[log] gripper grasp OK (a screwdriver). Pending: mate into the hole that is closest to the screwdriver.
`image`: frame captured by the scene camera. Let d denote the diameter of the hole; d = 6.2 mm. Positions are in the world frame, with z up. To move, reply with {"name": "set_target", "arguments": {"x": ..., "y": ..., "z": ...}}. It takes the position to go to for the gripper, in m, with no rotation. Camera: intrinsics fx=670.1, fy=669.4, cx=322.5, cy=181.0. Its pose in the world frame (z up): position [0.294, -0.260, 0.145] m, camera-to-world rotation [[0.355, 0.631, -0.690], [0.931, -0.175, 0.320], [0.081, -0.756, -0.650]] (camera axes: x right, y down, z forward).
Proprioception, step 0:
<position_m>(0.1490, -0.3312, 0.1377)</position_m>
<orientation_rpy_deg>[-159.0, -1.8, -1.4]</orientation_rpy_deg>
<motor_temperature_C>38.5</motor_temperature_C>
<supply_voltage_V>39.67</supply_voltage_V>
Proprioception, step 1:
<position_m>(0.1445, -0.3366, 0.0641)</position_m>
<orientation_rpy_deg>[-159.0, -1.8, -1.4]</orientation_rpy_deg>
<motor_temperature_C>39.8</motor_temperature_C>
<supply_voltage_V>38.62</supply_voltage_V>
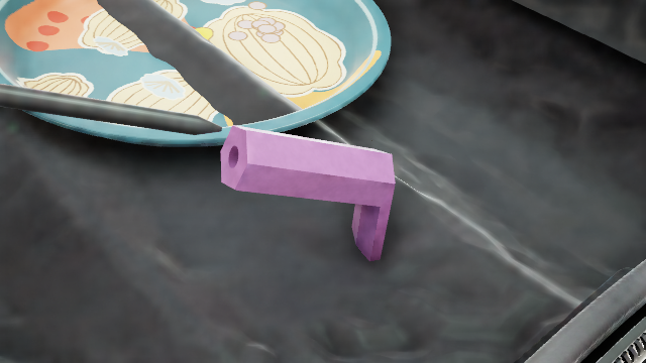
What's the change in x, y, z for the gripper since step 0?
(-0.0045, -0.0054, -0.0736)
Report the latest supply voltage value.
38.62 V
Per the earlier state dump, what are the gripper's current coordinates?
(0.1445, -0.3366, 0.0641)
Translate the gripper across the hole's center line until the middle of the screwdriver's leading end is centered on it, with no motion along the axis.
{"name": "set_target", "arguments": {"x": 0.1510, "y": -0.3380, "z": 0.0604}}
